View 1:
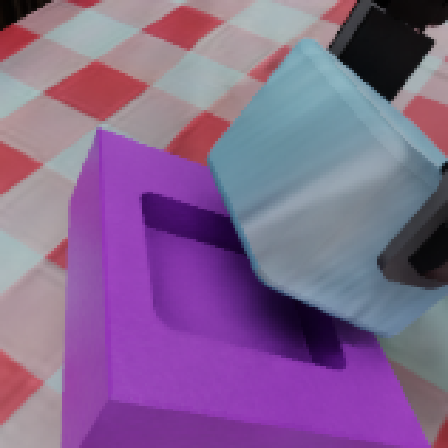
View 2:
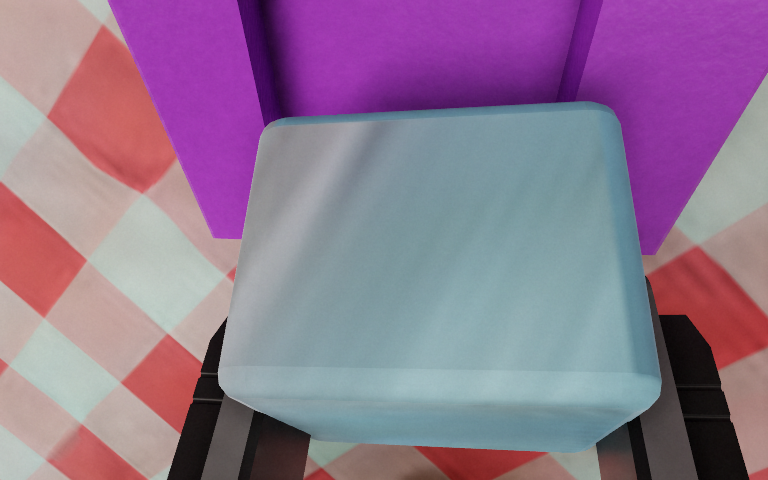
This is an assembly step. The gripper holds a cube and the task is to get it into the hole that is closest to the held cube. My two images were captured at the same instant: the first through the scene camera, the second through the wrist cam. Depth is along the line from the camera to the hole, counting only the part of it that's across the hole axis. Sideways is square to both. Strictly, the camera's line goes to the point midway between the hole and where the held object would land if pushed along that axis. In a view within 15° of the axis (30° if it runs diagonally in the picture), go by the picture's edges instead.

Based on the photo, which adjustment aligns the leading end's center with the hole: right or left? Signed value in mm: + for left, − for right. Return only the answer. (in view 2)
5.2
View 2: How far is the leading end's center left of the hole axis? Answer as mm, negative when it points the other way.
-5.2
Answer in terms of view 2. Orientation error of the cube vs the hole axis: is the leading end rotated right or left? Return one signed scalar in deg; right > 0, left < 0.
-0.4
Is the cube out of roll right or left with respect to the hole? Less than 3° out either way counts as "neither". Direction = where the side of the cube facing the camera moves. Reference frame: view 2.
left
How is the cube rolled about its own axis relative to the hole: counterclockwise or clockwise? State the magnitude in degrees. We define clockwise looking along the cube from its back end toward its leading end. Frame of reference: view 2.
6.3° counterclockwise
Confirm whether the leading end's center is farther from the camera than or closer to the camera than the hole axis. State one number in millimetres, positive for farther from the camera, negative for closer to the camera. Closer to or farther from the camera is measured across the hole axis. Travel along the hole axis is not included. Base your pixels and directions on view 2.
12.7
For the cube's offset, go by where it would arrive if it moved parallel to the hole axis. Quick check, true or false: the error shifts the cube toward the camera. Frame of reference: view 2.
False
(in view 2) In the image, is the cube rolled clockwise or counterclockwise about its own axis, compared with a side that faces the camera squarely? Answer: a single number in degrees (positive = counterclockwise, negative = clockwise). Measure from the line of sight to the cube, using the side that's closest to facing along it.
3.7
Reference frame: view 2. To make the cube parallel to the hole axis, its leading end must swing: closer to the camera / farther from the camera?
farther
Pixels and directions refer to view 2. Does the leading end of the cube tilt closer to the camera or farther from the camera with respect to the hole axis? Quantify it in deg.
11.3° closer
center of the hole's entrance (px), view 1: [243, 275]
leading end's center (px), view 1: [296, 249]
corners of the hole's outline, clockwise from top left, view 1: [138, 186], [300, 239], [360, 375], [156, 330]
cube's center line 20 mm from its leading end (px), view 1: [351, 195]
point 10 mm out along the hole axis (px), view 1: [263, 247]
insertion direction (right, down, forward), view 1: [-0.44, 0.69, 0.58]
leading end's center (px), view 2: [439, 197]
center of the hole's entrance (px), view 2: [412, 107]
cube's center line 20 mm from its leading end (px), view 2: [438, 303]
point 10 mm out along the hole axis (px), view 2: [410, 148]
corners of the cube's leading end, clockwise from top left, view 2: [248, 112], [627, 90], [569, 255], [331, 258]
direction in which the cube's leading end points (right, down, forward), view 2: [0.05, -0.90, 0.43]
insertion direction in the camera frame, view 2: [0.07, -0.80, 0.60]
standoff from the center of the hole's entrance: 9.2 mm
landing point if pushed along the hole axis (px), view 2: [440, 161]
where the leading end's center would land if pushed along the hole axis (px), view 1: [278, 273]
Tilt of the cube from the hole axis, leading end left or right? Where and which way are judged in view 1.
left
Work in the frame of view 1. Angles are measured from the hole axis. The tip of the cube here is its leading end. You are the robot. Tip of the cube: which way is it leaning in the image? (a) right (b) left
b
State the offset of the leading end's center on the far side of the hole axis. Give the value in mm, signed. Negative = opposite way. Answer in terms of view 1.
11.5
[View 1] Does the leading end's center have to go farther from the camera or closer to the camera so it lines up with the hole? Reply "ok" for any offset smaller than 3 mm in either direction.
closer
